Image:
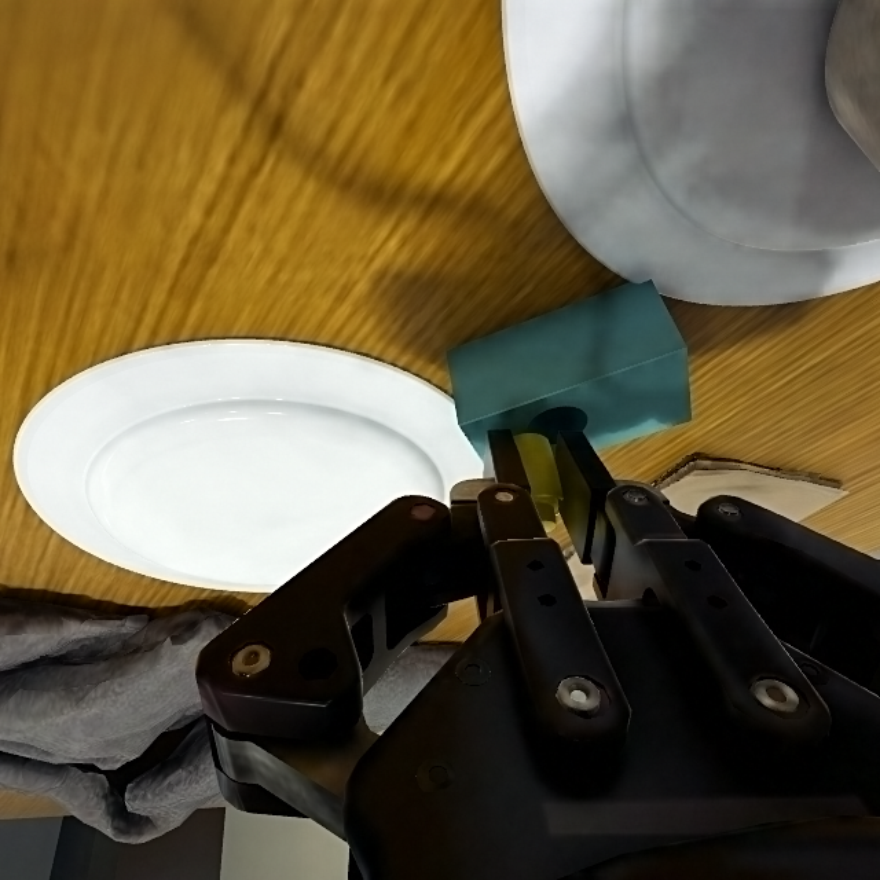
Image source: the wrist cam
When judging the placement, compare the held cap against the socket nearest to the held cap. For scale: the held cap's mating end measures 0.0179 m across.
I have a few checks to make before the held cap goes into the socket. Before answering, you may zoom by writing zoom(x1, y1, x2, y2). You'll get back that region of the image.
zoom(420, 340, 630, 550)
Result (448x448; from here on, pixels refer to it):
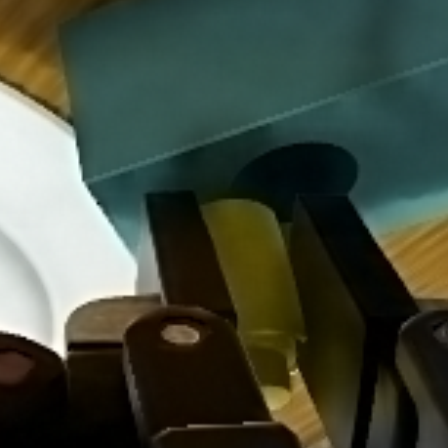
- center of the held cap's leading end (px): (223, 227)
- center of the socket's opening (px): (293, 184)
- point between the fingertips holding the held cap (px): (236, 252)
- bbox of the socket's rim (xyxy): [228, 142, 358, 223]
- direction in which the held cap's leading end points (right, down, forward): [-0.08, -0.84, 0.53]
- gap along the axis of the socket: 2.8 mm
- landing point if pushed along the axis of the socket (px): (219, 211)

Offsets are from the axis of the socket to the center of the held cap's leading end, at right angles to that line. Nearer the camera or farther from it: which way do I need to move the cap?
Nearer the camera.

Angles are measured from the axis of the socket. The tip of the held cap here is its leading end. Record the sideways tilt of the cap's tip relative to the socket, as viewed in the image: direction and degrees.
Right, 3.0°
